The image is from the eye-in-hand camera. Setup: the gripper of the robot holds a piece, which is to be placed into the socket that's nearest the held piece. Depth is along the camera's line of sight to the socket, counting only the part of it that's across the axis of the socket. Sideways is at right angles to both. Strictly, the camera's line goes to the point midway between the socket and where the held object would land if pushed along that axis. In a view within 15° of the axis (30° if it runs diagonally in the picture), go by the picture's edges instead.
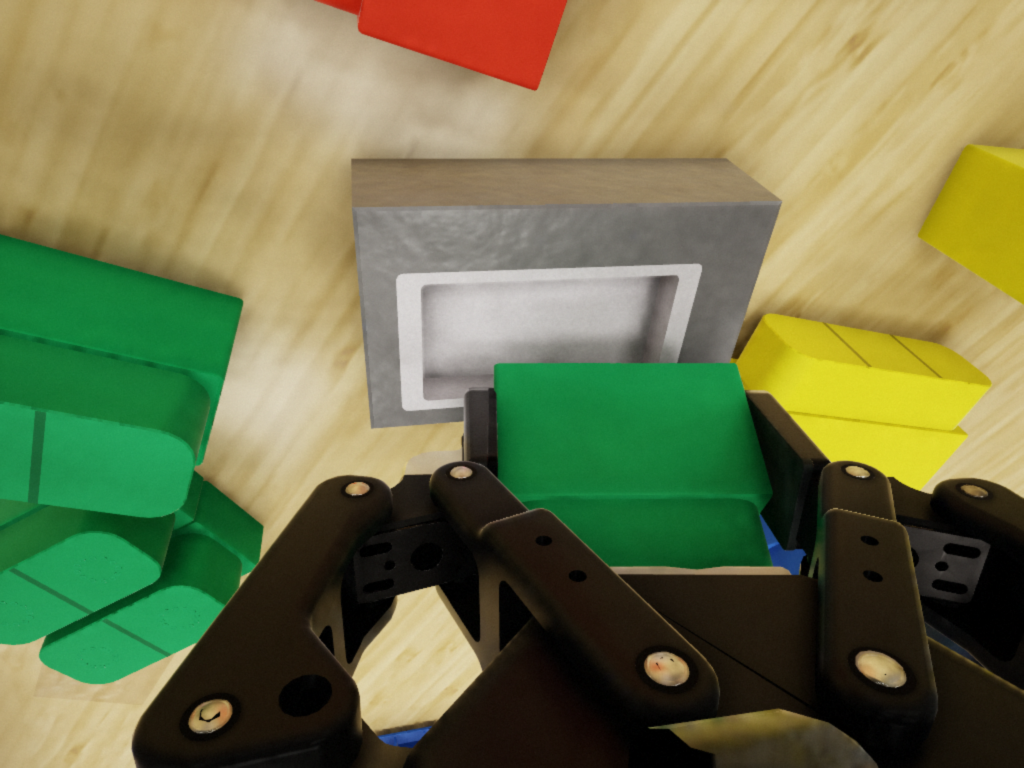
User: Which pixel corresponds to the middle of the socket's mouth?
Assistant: (548, 339)
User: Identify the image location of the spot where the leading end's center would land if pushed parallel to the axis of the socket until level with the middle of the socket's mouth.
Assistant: (596, 374)
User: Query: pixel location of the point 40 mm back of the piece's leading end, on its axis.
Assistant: (626, 535)
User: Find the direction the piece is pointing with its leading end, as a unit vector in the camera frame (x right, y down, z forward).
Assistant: [-0.02, -0.80, 0.60]
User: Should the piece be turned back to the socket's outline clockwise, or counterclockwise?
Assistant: clockwise
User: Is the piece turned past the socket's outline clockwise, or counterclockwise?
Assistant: counterclockwise
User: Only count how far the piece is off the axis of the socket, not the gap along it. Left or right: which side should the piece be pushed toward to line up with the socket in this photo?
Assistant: left
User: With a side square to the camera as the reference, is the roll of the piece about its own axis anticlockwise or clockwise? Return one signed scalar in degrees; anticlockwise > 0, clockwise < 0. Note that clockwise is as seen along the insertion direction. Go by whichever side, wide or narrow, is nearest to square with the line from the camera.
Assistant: -13
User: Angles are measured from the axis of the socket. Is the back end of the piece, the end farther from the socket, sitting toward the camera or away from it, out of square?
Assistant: Away from it
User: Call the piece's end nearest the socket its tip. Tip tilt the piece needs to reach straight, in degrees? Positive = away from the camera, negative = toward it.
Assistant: +10°
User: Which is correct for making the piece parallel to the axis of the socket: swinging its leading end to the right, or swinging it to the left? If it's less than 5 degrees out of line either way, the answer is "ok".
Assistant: left
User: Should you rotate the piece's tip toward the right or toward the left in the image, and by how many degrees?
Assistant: Toward the left, 15°
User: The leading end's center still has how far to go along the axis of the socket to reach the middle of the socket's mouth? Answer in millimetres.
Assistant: 11.1 mm
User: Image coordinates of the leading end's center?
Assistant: (608, 398)
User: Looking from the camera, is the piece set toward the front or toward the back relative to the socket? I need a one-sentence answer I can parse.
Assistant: It is set toward the back.
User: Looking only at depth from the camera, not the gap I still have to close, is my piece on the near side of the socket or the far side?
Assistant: It's on the far side.
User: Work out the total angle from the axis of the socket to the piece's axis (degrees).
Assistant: 18 degrees
